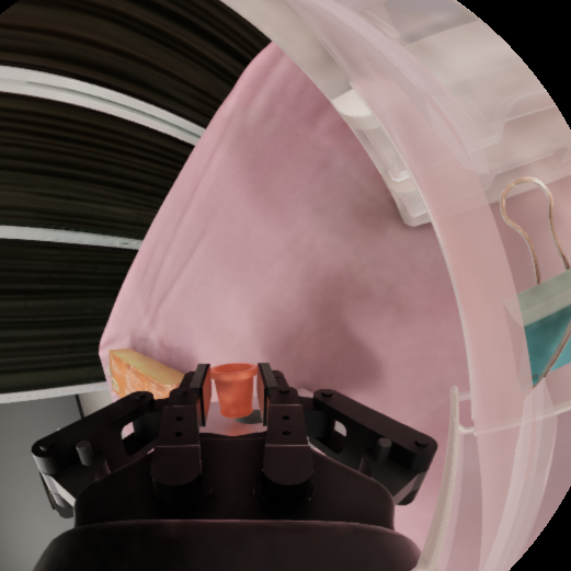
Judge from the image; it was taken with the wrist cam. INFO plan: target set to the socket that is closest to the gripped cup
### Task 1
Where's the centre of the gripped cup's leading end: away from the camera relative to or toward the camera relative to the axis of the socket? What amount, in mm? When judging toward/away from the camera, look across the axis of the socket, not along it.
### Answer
Toward, 5.2 mm
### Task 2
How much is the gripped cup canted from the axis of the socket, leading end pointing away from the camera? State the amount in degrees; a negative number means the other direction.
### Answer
3
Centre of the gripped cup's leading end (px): x=236, y=411
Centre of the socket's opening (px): x=254, y=416
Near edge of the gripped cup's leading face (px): x=236, y=418
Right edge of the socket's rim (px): x=274, y=414
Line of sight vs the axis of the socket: 69°
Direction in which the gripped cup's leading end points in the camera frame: [0.07, 1.00, 0.00]
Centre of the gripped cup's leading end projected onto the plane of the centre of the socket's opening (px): x=237, y=420
